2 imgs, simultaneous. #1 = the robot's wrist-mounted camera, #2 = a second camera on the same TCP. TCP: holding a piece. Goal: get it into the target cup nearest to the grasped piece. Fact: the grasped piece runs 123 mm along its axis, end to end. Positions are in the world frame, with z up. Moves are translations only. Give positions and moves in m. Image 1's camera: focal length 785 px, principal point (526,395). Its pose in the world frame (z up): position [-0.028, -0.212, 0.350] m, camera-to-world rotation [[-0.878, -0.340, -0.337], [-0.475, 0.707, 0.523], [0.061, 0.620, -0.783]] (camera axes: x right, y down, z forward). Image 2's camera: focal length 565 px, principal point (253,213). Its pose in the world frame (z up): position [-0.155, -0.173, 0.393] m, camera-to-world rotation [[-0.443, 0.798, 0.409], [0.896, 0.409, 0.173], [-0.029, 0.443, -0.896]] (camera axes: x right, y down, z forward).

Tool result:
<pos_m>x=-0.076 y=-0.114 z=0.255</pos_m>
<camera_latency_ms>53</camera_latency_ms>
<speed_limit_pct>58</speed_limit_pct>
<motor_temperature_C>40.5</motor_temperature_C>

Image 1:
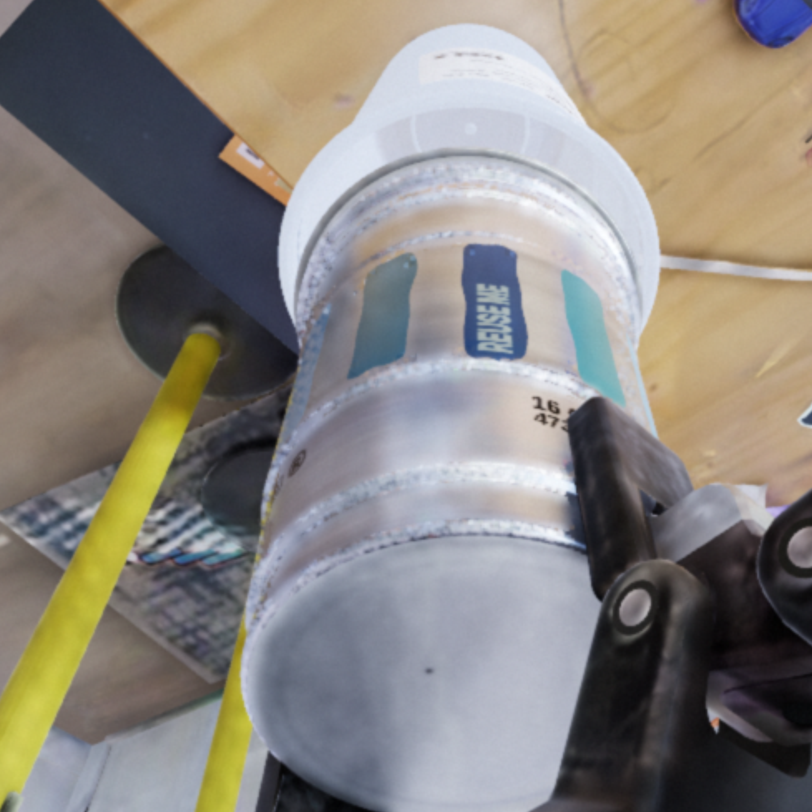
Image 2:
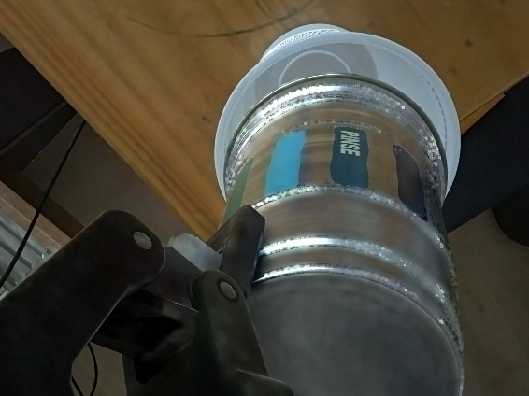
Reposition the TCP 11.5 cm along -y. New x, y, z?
x=-0.076 y=-0.229 z=0.255
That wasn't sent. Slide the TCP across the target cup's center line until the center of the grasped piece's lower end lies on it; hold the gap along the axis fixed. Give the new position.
x=-0.078 y=-0.110 z=0.255
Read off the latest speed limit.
58%
